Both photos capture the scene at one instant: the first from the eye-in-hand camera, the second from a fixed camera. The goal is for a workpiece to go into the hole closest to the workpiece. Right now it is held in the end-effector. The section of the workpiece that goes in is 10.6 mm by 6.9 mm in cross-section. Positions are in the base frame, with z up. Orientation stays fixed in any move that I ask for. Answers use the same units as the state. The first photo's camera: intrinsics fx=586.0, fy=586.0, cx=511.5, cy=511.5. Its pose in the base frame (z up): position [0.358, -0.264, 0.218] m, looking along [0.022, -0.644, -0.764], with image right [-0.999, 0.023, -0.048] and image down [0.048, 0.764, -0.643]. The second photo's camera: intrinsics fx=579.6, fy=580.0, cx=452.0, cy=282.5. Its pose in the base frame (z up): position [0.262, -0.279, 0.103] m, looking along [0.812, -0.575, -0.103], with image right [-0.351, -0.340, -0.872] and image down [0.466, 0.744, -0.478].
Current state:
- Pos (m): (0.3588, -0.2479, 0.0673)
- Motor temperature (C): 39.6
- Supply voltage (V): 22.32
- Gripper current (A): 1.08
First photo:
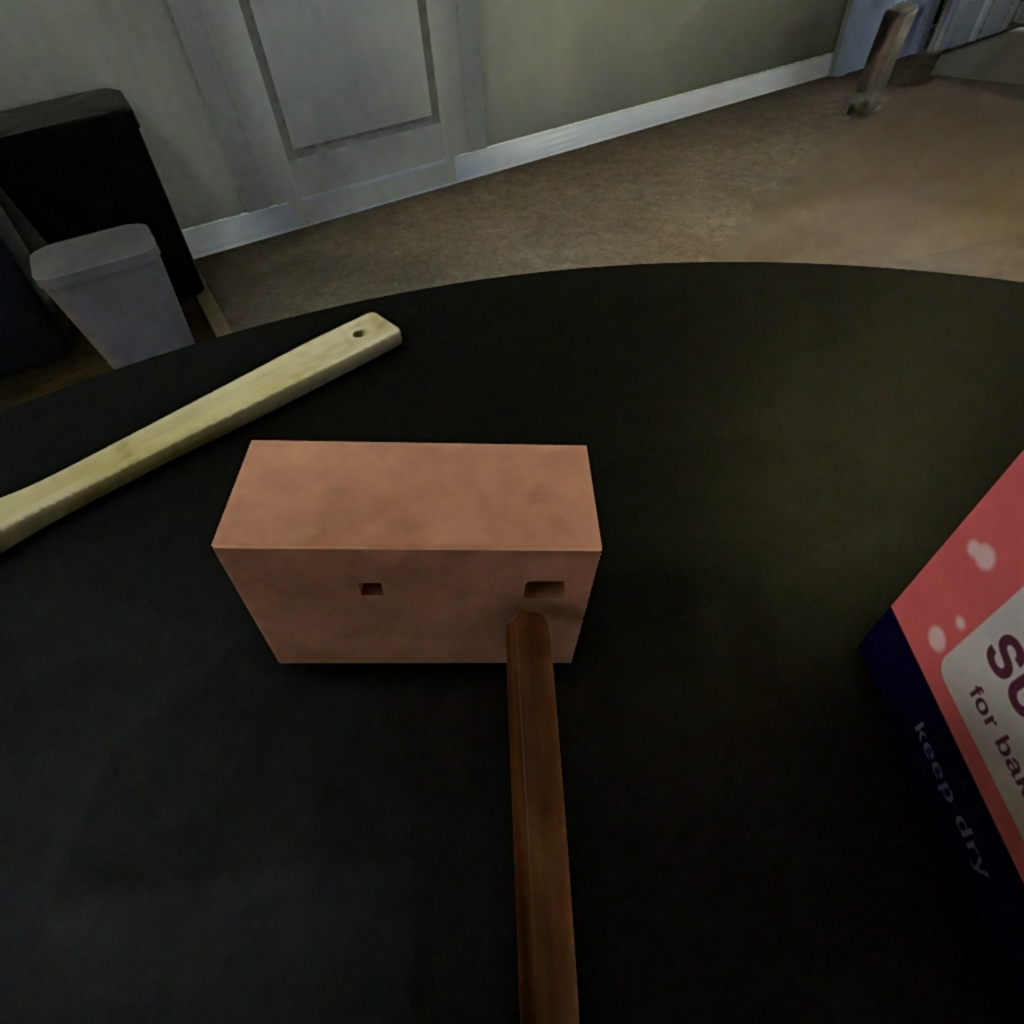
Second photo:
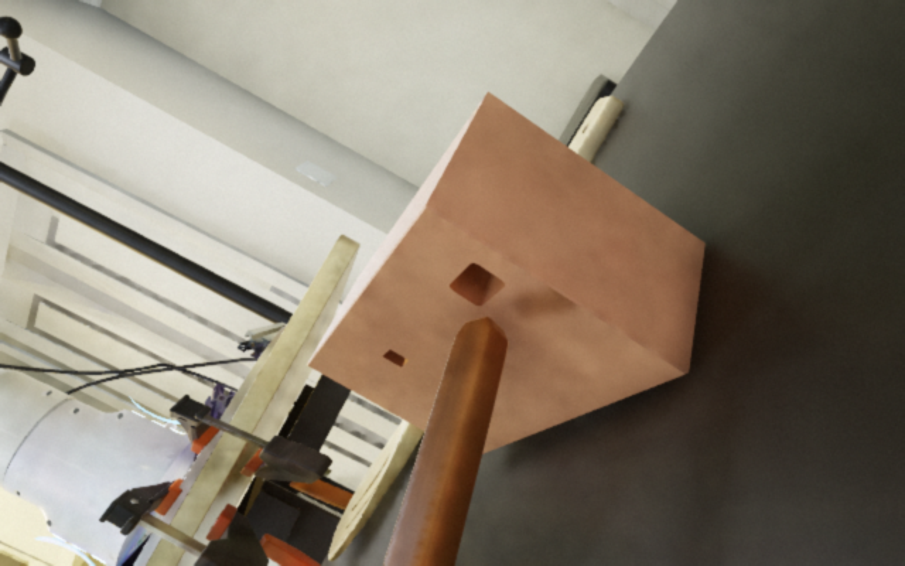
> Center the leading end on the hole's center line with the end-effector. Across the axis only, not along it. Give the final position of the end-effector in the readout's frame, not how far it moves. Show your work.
Now at (0.3588, -0.2479, 0.0673)
Move by (-0.0055, 0.0000, 0.0059)
x: 0.3588 - 0.0055 = 0.3533
y: -0.2479 + 0.0000 = -0.2479
z: 0.0673 + 0.0059 = 0.0732
Answer: (0.3533, -0.2479, 0.0732)
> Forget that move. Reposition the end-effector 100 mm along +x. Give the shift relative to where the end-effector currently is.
(0.1000, 0.0000, 0.0000)
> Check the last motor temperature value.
39.6 C
